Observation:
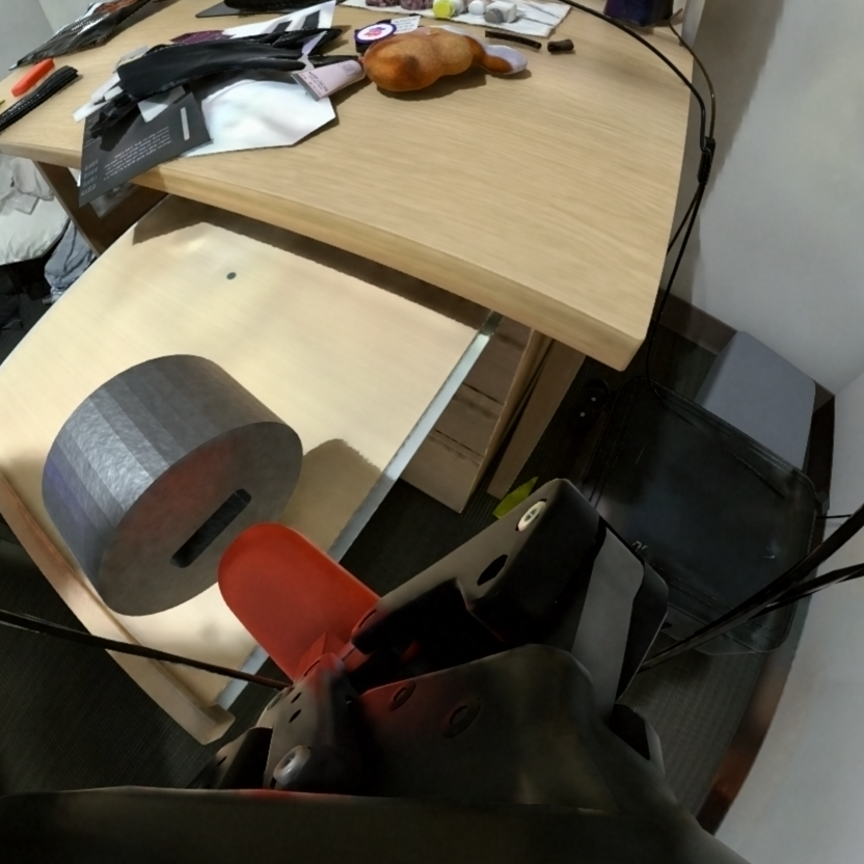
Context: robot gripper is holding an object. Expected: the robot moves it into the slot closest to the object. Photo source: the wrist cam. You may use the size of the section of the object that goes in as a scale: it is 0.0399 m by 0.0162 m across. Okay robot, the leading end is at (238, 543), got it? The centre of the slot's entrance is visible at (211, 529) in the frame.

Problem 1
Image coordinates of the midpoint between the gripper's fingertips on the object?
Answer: (339, 663)

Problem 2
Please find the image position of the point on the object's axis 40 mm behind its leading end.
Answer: (314, 618)

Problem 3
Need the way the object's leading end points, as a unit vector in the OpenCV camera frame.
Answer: [-0.73, -0.56, 0.40]

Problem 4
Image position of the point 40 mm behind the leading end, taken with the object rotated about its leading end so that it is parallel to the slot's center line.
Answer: (315, 618)

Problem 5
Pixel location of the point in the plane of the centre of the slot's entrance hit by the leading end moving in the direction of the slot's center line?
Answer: (217, 521)

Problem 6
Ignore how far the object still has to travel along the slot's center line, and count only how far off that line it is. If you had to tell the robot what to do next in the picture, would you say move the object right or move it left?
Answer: I'd say move it left.

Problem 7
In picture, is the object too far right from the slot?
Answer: Yes

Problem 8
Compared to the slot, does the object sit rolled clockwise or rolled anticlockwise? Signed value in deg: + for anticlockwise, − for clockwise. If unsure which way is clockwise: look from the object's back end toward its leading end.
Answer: 8

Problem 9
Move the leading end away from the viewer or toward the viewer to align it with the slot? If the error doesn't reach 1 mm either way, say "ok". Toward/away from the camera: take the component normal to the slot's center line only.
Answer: away

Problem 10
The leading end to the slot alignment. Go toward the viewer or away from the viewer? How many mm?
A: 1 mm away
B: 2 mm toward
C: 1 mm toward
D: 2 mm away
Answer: D

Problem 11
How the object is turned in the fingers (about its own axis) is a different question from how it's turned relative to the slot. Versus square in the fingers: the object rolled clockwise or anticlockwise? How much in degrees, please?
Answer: anticlockwise, 2°
